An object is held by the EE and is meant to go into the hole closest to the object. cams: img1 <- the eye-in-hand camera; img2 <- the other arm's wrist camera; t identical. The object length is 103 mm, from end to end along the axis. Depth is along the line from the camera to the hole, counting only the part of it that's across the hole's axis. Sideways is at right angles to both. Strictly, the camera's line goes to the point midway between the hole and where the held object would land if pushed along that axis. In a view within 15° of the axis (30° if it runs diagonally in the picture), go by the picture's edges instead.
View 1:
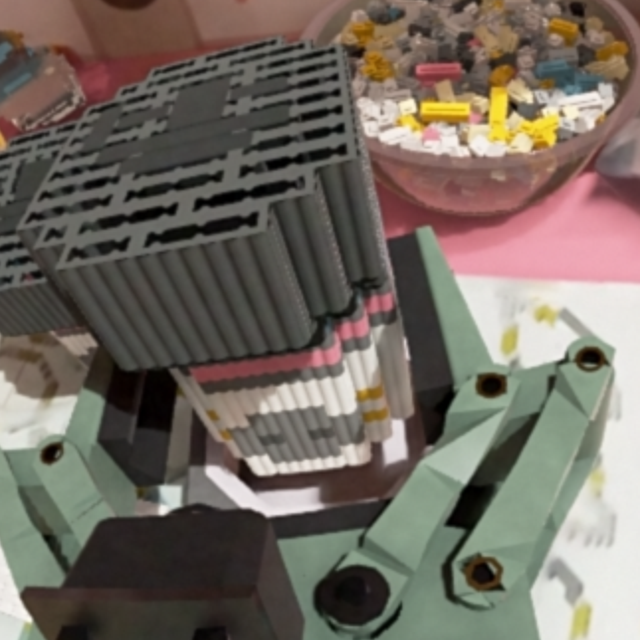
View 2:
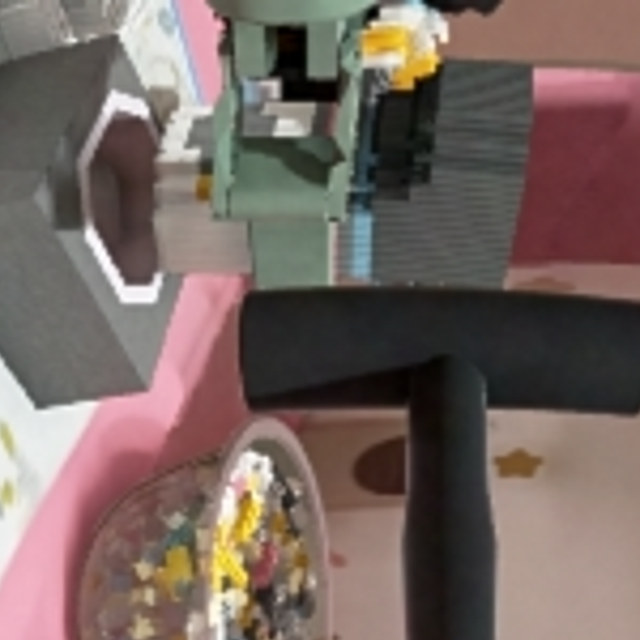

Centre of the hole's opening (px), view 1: (322, 417)
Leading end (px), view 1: (313, 399)
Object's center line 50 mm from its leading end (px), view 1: (268, 285)
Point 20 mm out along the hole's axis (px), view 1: (311, 391)
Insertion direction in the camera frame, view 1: [0.23, 0.69, 0.69]
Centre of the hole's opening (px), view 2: (133, 197)
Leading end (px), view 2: (171, 192)
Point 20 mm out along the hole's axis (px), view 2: (194, 187)
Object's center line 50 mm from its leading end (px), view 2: (334, 190)
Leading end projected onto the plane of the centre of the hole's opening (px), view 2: (134, 198)
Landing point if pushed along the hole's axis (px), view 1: (320, 414)

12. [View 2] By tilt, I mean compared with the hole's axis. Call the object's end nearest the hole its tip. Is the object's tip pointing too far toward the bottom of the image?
No

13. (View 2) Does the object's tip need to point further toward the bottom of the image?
Yes

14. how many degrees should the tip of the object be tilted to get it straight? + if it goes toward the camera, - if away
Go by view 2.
-10°

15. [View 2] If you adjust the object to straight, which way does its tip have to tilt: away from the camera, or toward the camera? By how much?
Away from the camera, 10 degrees

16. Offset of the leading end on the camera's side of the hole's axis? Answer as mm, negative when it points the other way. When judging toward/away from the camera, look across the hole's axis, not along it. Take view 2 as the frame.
-1.0

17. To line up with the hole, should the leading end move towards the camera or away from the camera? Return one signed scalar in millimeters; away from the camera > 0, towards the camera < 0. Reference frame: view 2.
-1.0
